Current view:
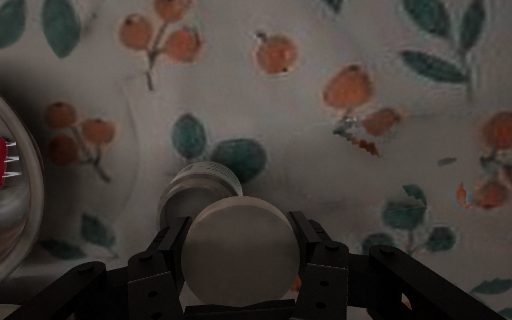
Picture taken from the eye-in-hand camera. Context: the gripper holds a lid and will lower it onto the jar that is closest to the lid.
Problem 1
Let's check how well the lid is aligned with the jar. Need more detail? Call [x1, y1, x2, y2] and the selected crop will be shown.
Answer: [100, 10, 410, 320]
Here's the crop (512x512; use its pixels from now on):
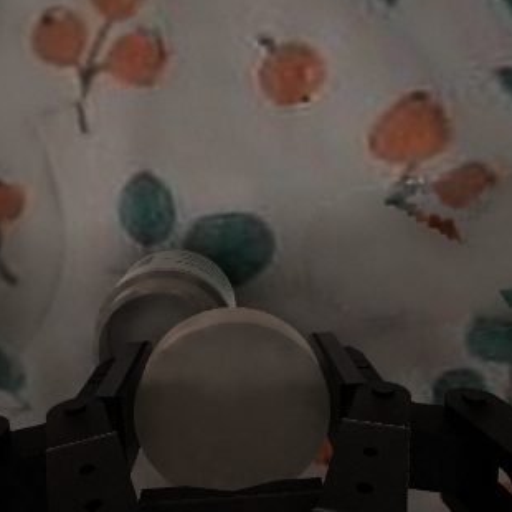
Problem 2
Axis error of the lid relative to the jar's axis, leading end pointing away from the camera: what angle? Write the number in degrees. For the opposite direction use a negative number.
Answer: 0
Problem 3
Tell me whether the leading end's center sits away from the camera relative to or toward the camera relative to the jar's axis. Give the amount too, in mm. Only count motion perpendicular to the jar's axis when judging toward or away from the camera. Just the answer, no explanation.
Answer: Away, 0.6 mm
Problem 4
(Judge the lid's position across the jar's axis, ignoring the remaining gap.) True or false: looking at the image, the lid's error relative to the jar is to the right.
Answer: True
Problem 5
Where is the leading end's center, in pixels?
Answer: (232, 393)
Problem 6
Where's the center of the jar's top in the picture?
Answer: (161, 352)
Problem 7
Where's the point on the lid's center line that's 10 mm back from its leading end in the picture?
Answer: (233, 412)
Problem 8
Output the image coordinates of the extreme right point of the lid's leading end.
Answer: (320, 405)
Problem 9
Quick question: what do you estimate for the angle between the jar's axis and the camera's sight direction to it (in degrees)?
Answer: 24 deg
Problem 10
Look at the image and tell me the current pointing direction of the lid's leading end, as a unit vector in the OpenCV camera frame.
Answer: [-0.05, -0.20, 0.98]
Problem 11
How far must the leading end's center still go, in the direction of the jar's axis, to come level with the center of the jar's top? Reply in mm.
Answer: 19.5 mm
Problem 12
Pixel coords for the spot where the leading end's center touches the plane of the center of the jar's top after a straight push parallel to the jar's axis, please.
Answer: (232, 363)
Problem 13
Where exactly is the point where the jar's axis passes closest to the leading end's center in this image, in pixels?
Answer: (151, 380)
